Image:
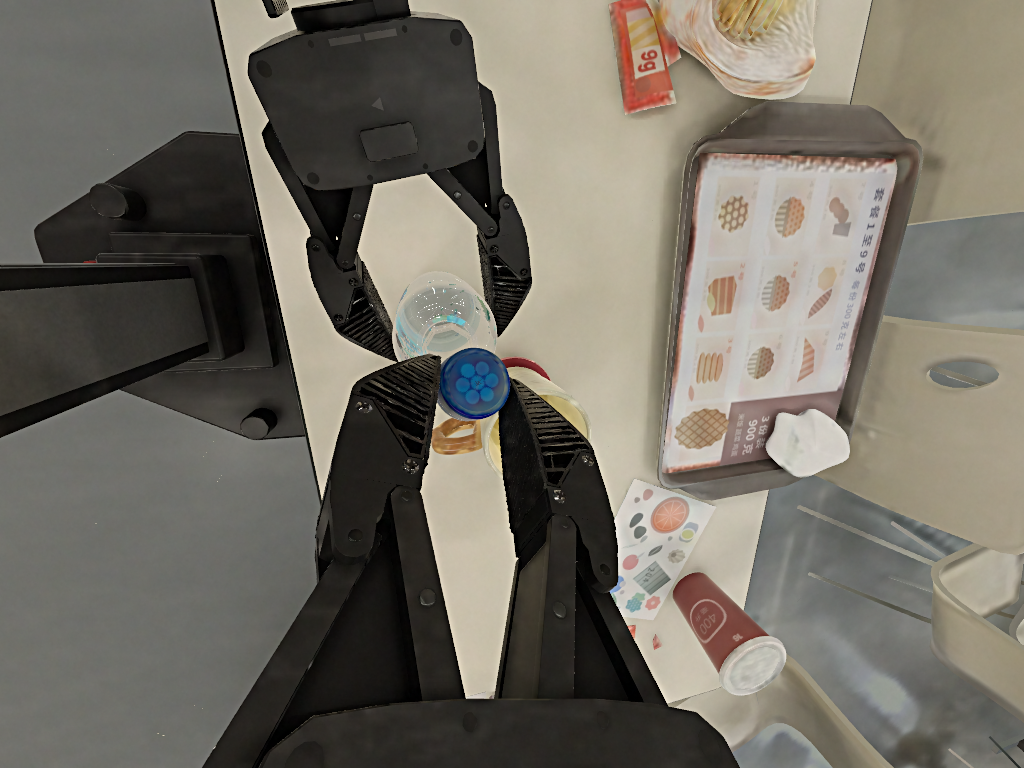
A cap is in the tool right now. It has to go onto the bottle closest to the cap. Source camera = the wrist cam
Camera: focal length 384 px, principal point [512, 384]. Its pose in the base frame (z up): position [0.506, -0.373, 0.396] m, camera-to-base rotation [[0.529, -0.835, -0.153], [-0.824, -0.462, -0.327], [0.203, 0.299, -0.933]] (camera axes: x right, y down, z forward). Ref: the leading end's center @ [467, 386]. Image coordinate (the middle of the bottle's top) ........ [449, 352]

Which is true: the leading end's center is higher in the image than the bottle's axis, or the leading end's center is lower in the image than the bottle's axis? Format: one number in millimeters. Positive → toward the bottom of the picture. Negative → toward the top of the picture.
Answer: 11.5

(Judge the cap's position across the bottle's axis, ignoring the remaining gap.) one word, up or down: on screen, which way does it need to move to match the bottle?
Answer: up

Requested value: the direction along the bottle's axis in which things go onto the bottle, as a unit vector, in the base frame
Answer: [0.00, 0.00, -1.00]

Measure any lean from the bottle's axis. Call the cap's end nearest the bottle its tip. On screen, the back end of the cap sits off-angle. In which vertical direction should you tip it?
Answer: Down

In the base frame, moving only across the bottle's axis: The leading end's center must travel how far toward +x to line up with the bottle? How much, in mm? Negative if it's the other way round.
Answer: 6.2

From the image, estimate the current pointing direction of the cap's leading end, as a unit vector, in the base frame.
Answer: [-0.42, -0.05, -0.90]
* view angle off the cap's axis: 16°
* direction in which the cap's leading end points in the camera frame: [-0.36, 0.11, 0.93]

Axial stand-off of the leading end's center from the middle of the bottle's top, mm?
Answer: Unclear from nearly end-on: roughly 9 to 30 mm. A side view would settle it.
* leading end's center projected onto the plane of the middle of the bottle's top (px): [463, 374]
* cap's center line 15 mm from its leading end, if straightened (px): [470, 397]
